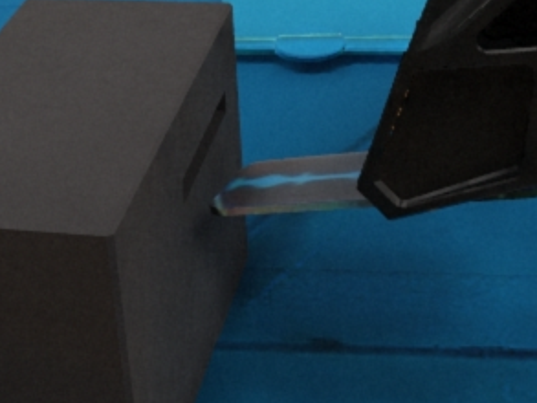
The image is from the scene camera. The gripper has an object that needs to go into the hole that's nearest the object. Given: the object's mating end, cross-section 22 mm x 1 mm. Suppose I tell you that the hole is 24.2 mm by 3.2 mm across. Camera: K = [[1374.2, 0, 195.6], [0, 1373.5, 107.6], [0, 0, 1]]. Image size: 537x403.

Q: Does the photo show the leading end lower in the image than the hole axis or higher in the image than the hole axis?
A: lower
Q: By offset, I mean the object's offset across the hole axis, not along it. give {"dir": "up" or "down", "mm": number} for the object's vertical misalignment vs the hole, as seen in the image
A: {"dir": "down", "mm": 5.4}
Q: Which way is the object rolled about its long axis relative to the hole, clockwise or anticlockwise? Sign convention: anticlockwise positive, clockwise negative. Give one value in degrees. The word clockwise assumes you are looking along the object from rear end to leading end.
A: -14
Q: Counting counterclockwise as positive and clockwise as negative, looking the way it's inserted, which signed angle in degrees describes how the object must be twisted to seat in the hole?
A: 14°
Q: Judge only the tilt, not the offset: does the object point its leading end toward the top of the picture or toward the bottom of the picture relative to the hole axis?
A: down
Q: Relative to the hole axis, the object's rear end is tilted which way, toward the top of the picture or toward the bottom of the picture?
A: up
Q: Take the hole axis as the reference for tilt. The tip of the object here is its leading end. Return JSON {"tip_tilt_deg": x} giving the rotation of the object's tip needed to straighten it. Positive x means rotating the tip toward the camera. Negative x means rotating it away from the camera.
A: {"tip_tilt_deg": 6}
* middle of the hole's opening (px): (205, 144)
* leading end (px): (226, 187)
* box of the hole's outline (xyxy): [181, 90, 226, 204]
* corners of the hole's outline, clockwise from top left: (224, 90), (226, 111), (183, 204), (181, 181)
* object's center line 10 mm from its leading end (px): (301, 182)
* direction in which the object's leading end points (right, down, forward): [-0.94, 0.09, 0.33]
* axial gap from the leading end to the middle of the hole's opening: 3.1 mm
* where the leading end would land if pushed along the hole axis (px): (202, 186)
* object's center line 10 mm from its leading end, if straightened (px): (303, 192)
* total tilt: 10°
